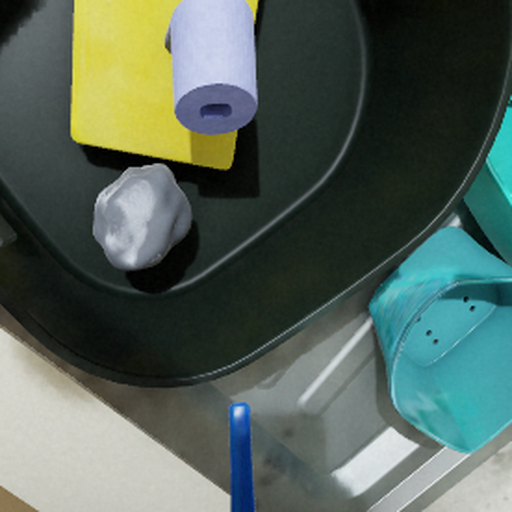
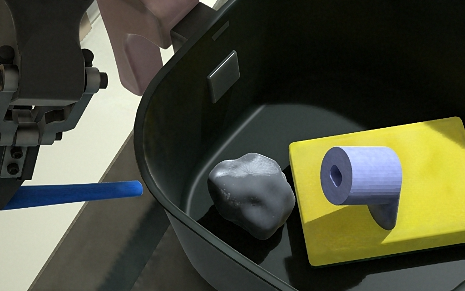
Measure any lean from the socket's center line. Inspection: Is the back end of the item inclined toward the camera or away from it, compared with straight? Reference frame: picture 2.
The back end is inclined 4° away from the camera.
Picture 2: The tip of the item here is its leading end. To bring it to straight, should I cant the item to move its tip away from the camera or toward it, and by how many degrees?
Tip away from the camera, 4°
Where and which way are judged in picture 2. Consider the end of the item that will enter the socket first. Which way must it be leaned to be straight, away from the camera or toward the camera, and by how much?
Away from the camera, 4°
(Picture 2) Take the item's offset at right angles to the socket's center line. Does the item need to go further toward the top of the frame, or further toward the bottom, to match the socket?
Further toward the top
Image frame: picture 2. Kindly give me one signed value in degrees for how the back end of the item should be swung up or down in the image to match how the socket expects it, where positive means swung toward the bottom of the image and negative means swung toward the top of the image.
-3°
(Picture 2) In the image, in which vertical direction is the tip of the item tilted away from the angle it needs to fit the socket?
Up
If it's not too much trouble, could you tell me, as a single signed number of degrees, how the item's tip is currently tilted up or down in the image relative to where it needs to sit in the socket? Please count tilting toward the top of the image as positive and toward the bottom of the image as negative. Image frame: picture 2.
+3°
